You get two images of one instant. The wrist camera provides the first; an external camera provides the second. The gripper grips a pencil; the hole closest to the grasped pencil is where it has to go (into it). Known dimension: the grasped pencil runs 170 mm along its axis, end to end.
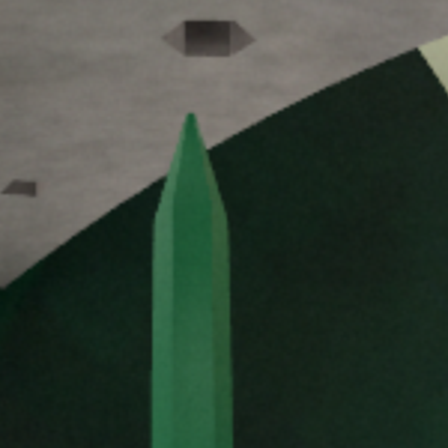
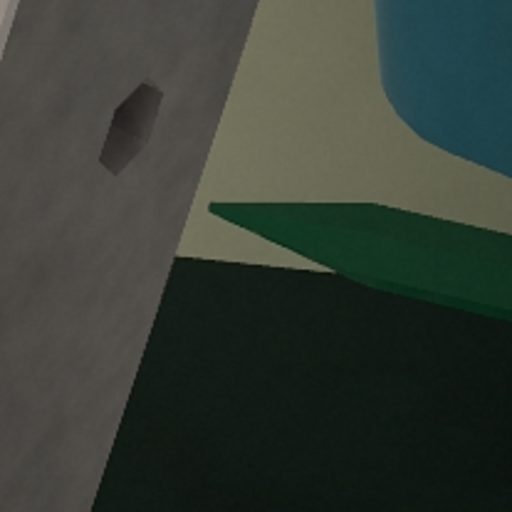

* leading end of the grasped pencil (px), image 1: x=190, y=115
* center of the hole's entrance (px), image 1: x=208, y=38
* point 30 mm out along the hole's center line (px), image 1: x=212, y=266
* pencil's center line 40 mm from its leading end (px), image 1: x=191, y=409
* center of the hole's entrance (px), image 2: x=131, y=126
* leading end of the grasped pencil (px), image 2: x=211, y=207
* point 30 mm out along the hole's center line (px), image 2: x=427, y=274
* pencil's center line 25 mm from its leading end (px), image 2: x=448, y=263
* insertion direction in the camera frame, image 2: [-0.79, -0.41, 0.45]
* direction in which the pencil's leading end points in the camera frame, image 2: [-0.72, -0.17, 0.67]
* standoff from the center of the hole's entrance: 9.6 mm
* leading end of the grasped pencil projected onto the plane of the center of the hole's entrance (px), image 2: x=119, y=161
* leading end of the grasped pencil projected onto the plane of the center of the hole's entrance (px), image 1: x=189, y=50

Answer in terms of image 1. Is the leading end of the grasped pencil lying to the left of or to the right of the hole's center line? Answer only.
left

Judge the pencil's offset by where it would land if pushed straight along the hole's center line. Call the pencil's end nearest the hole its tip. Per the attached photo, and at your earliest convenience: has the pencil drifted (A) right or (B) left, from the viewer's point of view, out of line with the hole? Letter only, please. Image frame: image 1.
B

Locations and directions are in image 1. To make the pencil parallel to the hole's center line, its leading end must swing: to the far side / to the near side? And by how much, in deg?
near side, 19°

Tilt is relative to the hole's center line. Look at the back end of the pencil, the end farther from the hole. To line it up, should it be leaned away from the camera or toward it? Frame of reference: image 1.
Away

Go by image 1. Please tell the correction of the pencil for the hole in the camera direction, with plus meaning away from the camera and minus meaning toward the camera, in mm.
-2.6 mm

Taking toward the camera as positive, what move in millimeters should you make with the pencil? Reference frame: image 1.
2.6 mm

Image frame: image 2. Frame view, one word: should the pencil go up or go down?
up

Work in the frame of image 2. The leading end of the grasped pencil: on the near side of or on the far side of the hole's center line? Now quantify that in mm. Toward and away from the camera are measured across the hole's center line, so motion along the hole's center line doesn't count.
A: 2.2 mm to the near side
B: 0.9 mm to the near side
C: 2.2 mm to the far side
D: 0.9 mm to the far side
D
